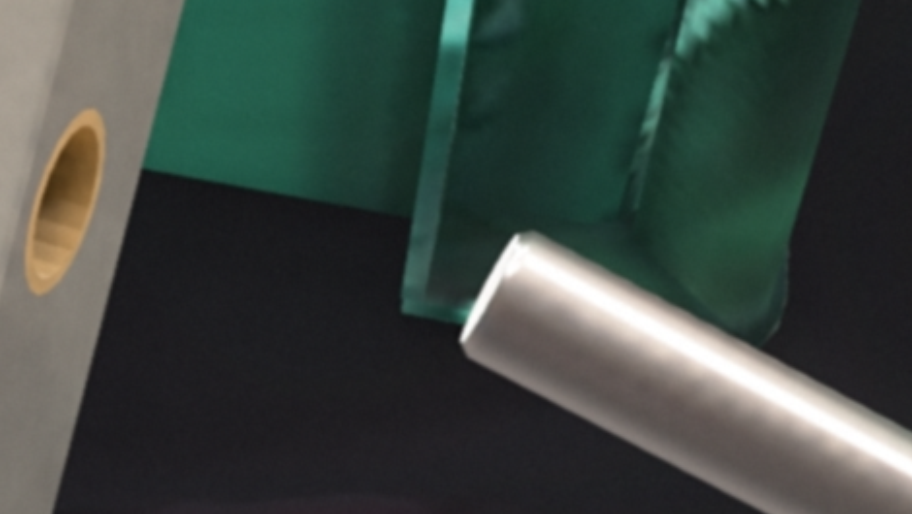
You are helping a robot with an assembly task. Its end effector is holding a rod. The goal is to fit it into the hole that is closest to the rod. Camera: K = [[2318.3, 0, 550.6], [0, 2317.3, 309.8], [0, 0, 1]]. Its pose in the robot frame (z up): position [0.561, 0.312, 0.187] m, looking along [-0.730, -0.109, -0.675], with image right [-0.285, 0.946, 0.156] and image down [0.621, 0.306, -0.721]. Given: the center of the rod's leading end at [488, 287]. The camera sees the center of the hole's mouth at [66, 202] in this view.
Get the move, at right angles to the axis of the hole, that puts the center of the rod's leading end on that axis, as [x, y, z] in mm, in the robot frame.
[1.6, 0.0, -2.5]
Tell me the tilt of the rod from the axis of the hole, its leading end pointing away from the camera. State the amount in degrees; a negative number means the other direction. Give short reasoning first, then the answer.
If it were straight, the rod would be seen about 83° from end-on
It's seen about 95° from end-on
Its back end leans 95 - 83 = 12° away from the camera, so its leading end points towards the camera
So: -12
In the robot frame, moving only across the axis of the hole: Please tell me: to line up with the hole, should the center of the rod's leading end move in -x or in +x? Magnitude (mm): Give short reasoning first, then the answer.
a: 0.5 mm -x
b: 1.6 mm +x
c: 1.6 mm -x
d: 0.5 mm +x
Move down in the image ≈ 2.9 mm, along [0.68, 0.02, -0.73]
Move away from the camera ≈ 0.5 mm, along [-0.73, -0.02, -0.68]
x: 2.9 × 0.68 + 0.5 × -0.73 = 1.6 mm
So: b
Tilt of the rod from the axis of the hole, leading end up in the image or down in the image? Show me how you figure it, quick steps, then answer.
Leading end at [488, 287]
30 mm back along its center line: [857, 482]
If it were straight, that would be at [902, 412]
The difference has a component of 80.4 px down in the image
At about 14.23 px/mm, that's 80.4 / 14.23 = 5.7 mm
Its back end leans asin(5.7 / 30) = 11° that way, so its leading end points up in the image
So: up
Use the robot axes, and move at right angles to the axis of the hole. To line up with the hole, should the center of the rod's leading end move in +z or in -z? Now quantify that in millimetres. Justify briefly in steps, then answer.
Move down in the image ≈ 2.9 mm, along [0.68, 0.02, -0.73]
Move away from the camera ≈ 0.5 mm, along [-0.73, -0.02, -0.68]
z: 2.9 × -0.73 + 0.5 × -0.68 = -2.5 mm
So: -z, 2.5 mm
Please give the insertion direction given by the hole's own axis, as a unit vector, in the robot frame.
[0.03, -1.00, 0.00]
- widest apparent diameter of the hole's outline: 161 px
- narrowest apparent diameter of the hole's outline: 49 px
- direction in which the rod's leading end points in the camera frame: [-0.88, -0.46, -0.12]
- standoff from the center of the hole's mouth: 30.9 mm
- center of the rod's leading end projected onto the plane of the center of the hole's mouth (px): [76, 162]
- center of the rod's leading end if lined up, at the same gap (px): [477, 327]
